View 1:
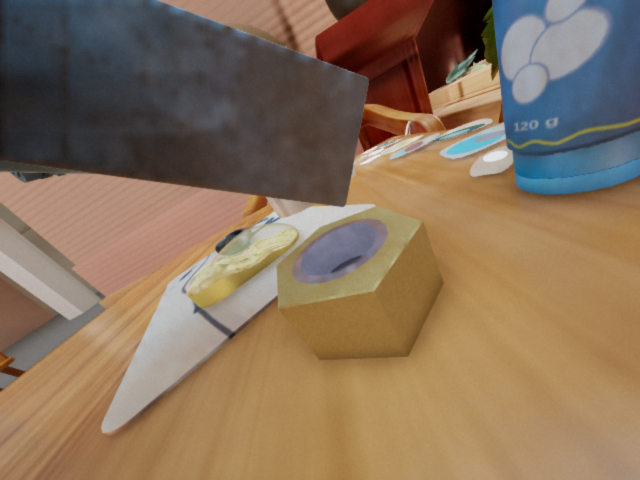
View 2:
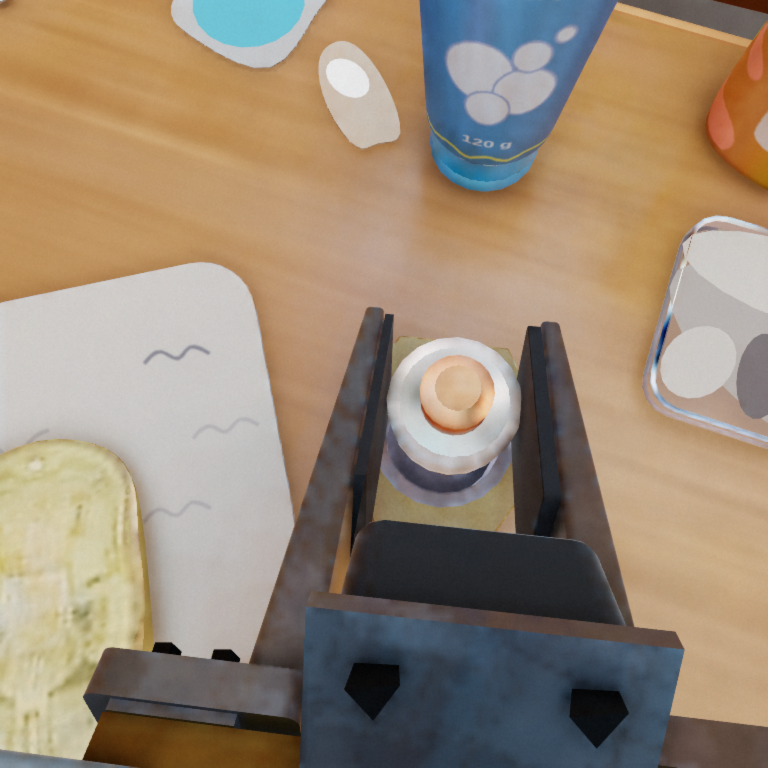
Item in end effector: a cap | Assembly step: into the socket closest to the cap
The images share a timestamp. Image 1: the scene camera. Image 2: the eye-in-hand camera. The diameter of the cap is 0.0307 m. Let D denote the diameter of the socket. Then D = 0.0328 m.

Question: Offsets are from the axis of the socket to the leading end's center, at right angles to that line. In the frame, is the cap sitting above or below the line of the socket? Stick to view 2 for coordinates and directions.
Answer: Above
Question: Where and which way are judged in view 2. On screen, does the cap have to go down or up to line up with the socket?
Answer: Down
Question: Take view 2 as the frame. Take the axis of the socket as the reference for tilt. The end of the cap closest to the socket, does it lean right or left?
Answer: It leans right.
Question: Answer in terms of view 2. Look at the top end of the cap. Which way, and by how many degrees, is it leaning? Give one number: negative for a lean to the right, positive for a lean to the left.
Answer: +2°
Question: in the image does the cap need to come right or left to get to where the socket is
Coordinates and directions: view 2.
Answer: left
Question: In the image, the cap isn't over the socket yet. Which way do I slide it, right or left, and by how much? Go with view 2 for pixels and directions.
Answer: Left, 0.9 mm
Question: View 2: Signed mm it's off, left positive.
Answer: -0.9 mm
